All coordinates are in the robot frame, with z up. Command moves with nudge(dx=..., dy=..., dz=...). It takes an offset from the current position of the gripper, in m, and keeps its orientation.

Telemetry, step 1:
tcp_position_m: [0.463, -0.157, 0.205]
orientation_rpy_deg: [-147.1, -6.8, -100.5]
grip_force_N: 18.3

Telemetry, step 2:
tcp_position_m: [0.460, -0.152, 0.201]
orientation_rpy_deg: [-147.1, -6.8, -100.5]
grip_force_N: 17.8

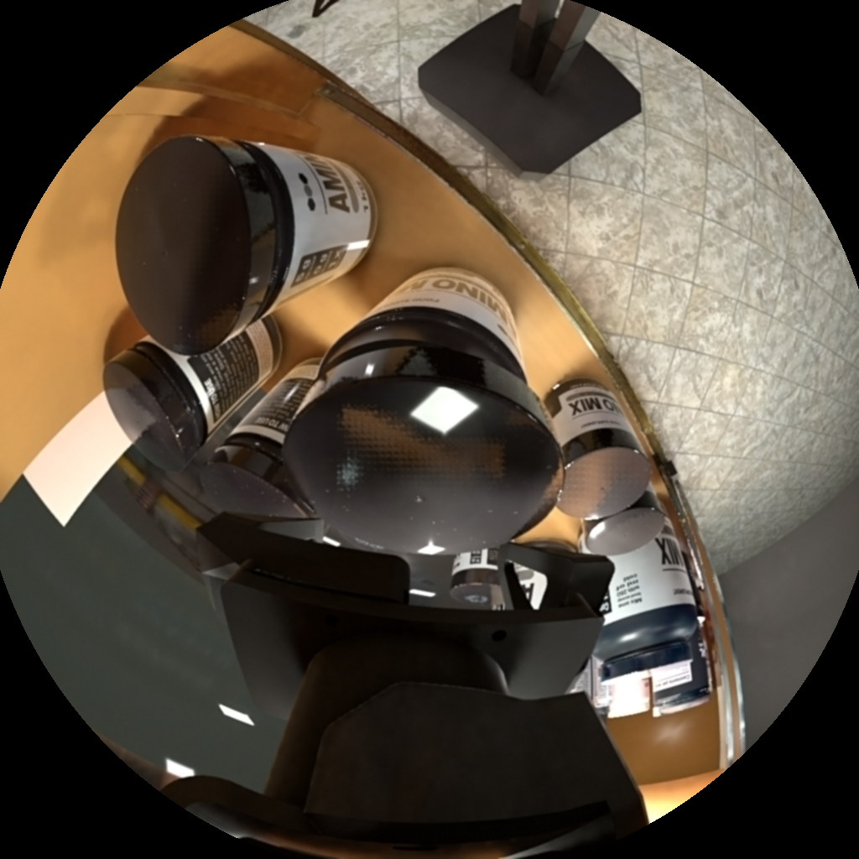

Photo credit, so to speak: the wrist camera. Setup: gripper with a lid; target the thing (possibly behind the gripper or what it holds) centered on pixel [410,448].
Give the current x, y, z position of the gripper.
[0.460, -0.152, 0.201]

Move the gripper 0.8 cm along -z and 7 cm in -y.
nudge(dx=0.000, dy=-0.070, dz=-0.008)

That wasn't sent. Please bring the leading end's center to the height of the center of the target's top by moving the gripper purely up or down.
nudge(dx=0.000, dy=0.000, dz=-0.010)
